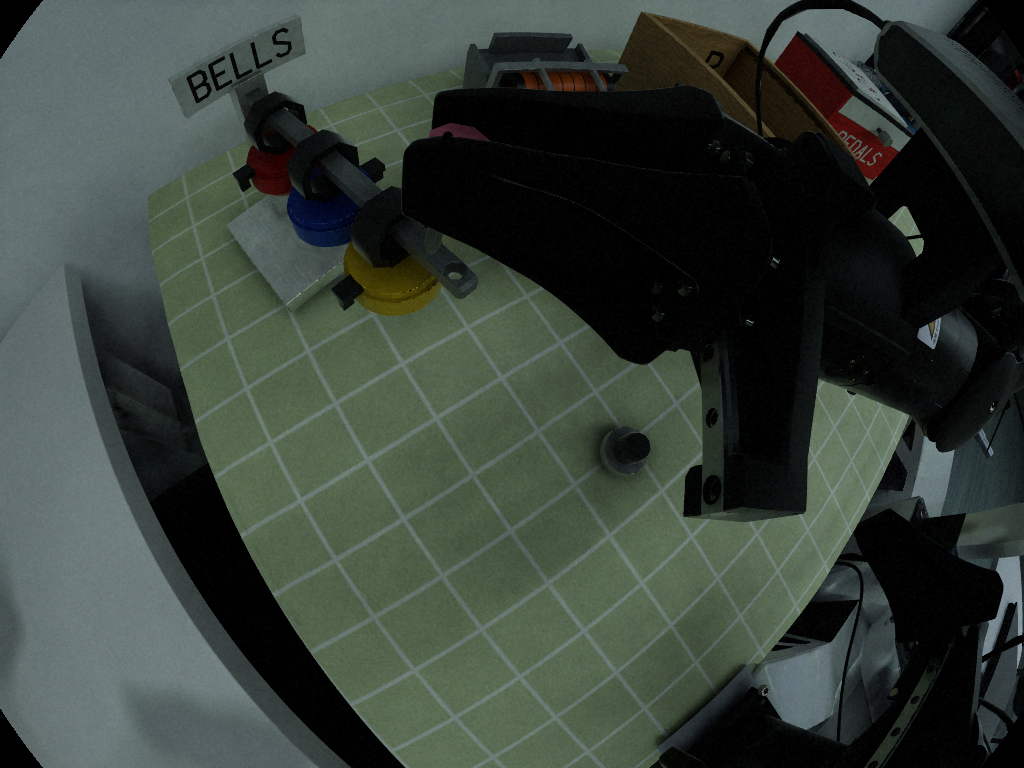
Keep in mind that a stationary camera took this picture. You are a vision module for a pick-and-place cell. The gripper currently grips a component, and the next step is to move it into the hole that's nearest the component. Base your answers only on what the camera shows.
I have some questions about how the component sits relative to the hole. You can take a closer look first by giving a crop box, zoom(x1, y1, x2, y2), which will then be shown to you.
zoom(370, 190, 480, 300)
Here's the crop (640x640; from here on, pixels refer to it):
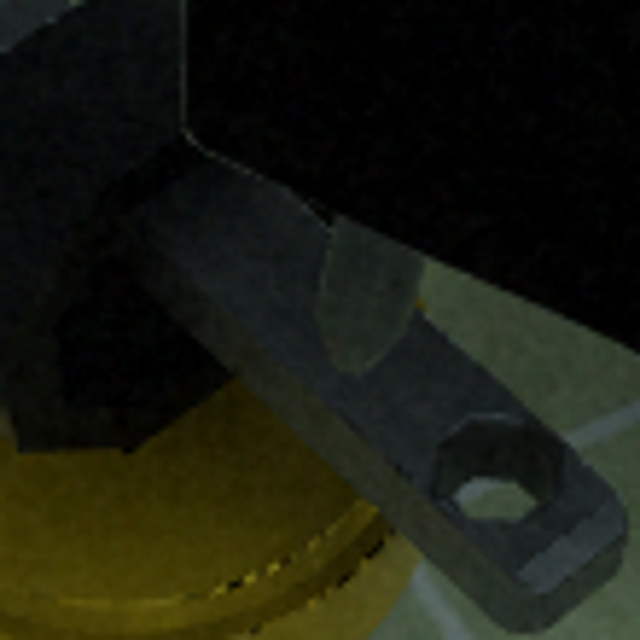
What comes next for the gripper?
Swing the component's rear end 7° left, pivoting on its leading end. Shift the component 8.9 mm right and 0.9 mm towards the camera. Then push it straight in.
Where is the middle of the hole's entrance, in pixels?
(497, 468)
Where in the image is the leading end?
(350, 360)
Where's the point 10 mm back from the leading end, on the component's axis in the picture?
(376, 257)
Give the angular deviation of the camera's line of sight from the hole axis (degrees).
33°
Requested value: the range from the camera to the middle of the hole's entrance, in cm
14.6 cm
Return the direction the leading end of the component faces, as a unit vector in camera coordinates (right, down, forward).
[-0.30, 0.28, 0.91]
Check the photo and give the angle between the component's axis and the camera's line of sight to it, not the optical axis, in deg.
35°
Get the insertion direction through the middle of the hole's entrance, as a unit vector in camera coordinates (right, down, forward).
[-0.18, 0.30, 0.94]
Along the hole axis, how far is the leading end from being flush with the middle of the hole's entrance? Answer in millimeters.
9.1 mm
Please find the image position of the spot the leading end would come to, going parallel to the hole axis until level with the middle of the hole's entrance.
(349, 448)
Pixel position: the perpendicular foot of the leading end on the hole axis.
(508, 382)
